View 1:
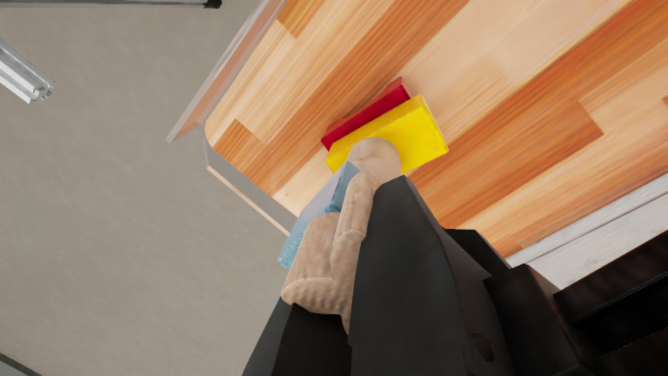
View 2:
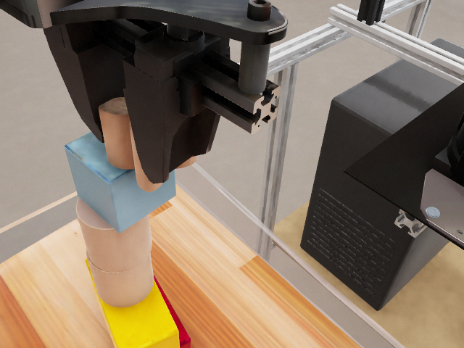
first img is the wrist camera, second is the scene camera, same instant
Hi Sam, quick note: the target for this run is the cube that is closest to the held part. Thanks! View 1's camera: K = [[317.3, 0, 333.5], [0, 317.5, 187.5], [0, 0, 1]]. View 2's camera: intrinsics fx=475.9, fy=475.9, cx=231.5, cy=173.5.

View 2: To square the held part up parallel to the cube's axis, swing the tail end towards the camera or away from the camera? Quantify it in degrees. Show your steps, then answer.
If it were straight, the held part would be seen about 48° from end-on
It's seen about 47° from end-on
Its tail end leans 48 - 47 = 1° towards the camera, so its leading end points away from the camera
Final answer: 1 degree away
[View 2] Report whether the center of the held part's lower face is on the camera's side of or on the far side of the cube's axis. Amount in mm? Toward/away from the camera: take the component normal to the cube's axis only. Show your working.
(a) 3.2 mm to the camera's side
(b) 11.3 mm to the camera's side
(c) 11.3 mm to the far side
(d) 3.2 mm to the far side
View 2: leading end at (152, 159), cube at (118, 144)
View 1: leading end at (368, 227), cube at (342, 264)
Let g be the gap along the axis, d the offset away from view 2's camera, and s the offset to the right in view 2
s ≈ 11.6 mm
In view 2 it looks -7.1 mm out along the axis: 0.77 g + 0.64 d - 0.03 s = -7.1
In view 1 it looks 4.8 mm across the axis (right is positive): -0.89 d - 0.45 s = 4.8
Solving: g = 0.6 mm, d = -11.3 mm
Final answer: b
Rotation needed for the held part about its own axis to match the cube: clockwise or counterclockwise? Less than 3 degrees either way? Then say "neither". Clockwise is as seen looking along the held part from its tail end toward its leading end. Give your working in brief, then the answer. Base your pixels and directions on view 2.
Across its leading end, its midline runs from (125, 176) to (177, 142)
Matched to the cube, that would run from (124, 176) to (178, 143)
So it's rolled about 2° counterclockwise
Final answer: neither
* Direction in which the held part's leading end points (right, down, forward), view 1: [0.16, -0.47, 0.87]
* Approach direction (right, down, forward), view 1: [0.16, -0.49, 0.86]
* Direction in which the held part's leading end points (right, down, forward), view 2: [-0.05, 0.71, 0.70]
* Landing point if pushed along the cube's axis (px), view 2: (152, 160)
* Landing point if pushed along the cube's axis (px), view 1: (368, 225)
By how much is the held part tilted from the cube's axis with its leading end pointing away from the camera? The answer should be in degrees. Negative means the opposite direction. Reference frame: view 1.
1
